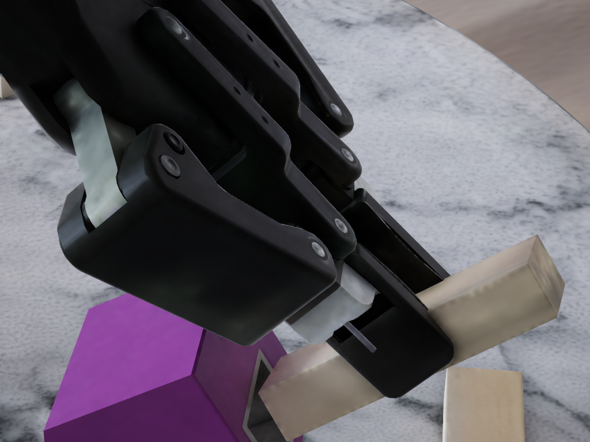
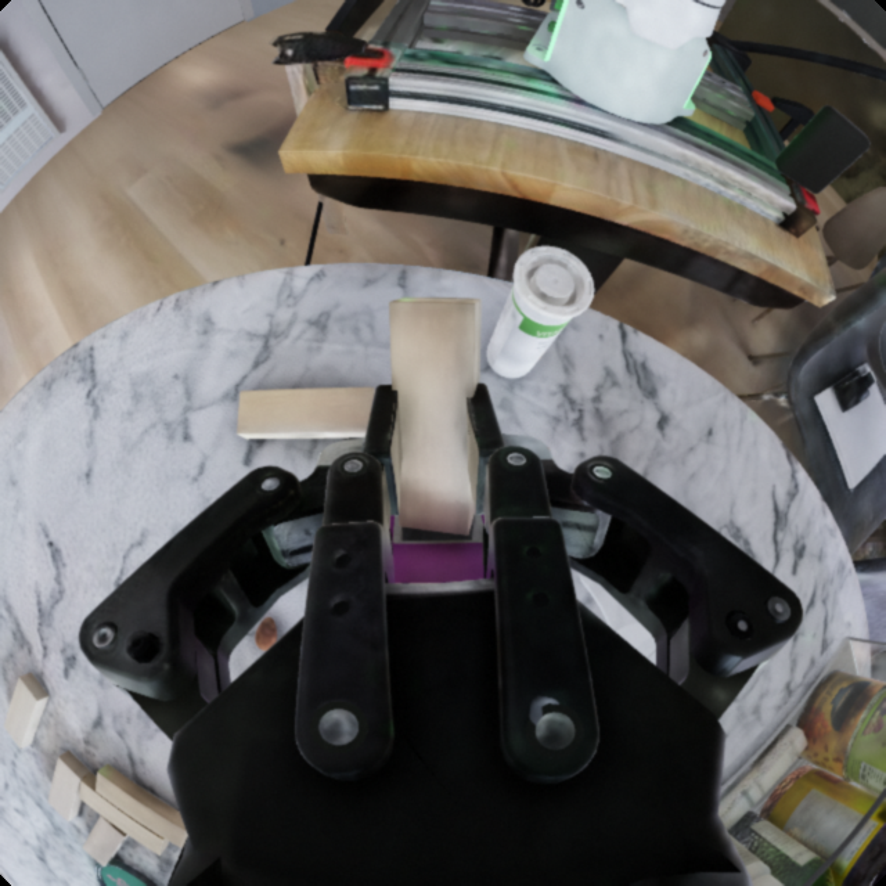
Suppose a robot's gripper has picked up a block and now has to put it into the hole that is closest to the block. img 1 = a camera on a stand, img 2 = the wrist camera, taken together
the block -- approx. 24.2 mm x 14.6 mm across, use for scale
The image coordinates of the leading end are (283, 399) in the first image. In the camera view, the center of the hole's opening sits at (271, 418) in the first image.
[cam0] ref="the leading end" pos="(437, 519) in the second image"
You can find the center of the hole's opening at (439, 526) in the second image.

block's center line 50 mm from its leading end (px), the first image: (455, 317)
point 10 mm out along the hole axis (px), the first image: (306, 405)
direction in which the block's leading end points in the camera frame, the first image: [-0.84, 0.43, 0.33]
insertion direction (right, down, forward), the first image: [-0.88, 0.36, 0.33]
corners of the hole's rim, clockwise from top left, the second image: (401, 514), (474, 514), (480, 539), (400, 540)
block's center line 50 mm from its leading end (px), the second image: (437, 382)
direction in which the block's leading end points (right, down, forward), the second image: [0.00, 0.91, 0.41]
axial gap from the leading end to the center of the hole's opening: 5.2 mm
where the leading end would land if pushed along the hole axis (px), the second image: (437, 532)
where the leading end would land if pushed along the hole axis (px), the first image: (265, 405)
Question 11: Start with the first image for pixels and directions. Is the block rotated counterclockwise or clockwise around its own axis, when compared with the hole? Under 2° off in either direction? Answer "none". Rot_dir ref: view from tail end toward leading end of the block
clockwise
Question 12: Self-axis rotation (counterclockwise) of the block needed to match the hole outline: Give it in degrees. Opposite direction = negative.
16
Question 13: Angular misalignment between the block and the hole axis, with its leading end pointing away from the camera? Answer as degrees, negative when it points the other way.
1
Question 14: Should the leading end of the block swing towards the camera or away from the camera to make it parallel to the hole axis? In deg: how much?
towards, 1°
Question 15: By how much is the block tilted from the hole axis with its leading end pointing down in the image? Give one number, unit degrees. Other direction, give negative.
5
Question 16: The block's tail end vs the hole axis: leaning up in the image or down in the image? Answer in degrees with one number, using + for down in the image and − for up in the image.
-5
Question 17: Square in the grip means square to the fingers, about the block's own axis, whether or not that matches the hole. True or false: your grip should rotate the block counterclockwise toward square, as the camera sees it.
True
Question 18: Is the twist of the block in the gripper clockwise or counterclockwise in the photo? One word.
clockwise
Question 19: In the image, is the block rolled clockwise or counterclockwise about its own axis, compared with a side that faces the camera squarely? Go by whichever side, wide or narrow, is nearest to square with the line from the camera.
counterclockwise
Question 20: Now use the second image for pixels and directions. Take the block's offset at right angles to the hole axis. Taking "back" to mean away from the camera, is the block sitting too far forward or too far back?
too far forward
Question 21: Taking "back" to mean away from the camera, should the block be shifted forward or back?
back
